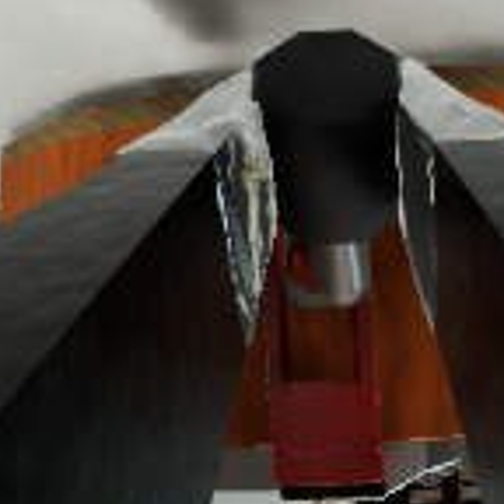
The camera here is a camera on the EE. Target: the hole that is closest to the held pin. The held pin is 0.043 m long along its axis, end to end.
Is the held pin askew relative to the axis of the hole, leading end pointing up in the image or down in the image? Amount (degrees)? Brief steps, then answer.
Leading end at (344, 292)
30 mm back along its center line: (331, 150)
If it were straight, that would be at (301, 259)
The difference has a component of 115.4 px up in the image
At about 8.32 px/mm, that's 115.4 / 8.32 = 13.9 mm
Its rear end leans asin(13.9 / 30) = 28° that way, so its leading end points down in the image
Answer: 28 degrees down
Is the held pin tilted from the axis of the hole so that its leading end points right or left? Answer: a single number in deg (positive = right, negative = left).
-5
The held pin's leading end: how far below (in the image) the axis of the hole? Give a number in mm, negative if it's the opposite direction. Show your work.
Leading end at (344, 292), hole at (317, 301)
Gap along the axis ≈ 4.0 mm
Pushed straight in, it lands at (348, 295)
Its miss has a component of 6.2 px up in the image
Scale that way ≈ 6.57 px/mm
Offset = 6.2 / 6.57 = 0.9 mm
Answer: -0.9
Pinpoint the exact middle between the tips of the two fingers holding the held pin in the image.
(331, 87)
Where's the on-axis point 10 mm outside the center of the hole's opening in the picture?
(303, 293)
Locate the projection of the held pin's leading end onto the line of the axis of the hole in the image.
(312, 298)
